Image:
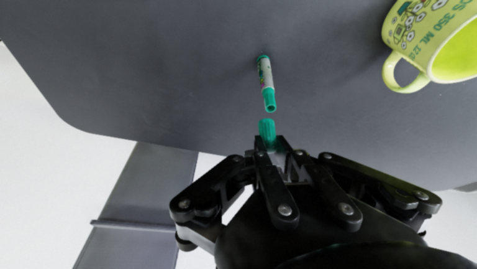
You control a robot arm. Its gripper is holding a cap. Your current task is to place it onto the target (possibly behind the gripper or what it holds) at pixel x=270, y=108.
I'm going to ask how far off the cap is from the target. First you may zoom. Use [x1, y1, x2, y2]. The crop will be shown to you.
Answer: [220, 60, 320, 160]
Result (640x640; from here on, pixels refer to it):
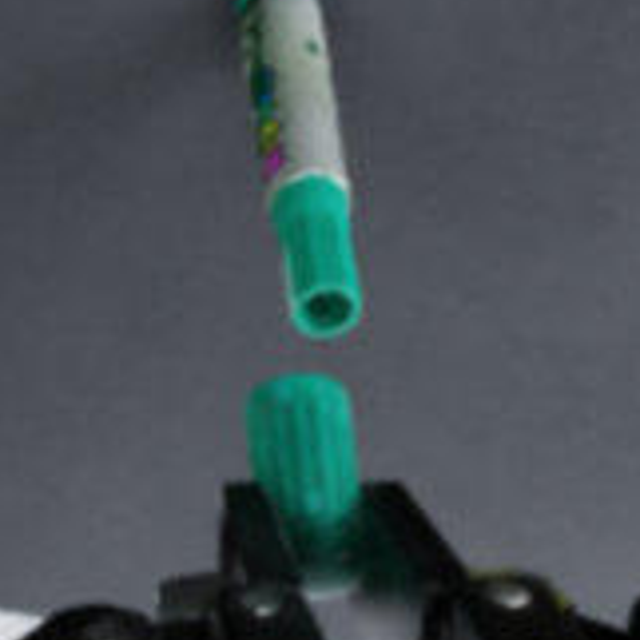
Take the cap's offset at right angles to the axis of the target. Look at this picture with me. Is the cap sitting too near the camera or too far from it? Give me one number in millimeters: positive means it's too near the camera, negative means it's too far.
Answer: +4.8 mm
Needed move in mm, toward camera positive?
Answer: -4.8 mm
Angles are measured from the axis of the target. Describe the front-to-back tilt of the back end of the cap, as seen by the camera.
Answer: Leaning away from the camera
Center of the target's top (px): [326, 311]
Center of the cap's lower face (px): [294, 403]
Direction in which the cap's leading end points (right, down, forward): [-0.02, -0.85, 0.52]
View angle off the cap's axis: 55°
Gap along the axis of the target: 26.0 mm
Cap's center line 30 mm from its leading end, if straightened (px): [313, 551]
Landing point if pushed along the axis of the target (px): [281, 299]
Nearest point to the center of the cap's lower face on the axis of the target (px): [343, 415]
